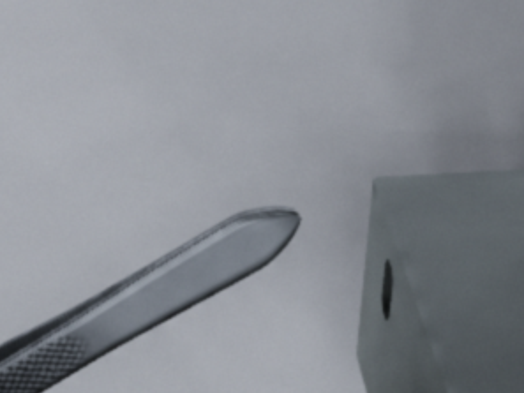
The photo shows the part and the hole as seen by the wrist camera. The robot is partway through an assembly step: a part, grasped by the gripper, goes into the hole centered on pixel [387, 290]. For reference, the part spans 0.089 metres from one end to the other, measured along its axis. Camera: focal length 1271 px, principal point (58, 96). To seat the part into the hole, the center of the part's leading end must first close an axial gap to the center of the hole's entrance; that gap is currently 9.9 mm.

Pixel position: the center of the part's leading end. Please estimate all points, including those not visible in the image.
(297, 213)

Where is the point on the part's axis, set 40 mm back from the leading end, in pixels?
(10, 375)

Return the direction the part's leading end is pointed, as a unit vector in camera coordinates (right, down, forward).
[0.86, -0.50, -0.05]

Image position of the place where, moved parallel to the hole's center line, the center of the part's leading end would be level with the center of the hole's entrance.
(380, 209)

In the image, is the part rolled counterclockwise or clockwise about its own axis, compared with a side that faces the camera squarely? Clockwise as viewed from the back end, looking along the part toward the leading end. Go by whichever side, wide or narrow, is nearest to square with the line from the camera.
clockwise

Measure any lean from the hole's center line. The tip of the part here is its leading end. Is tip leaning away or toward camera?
toward

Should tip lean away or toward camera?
away

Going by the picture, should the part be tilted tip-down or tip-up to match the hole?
tip-down
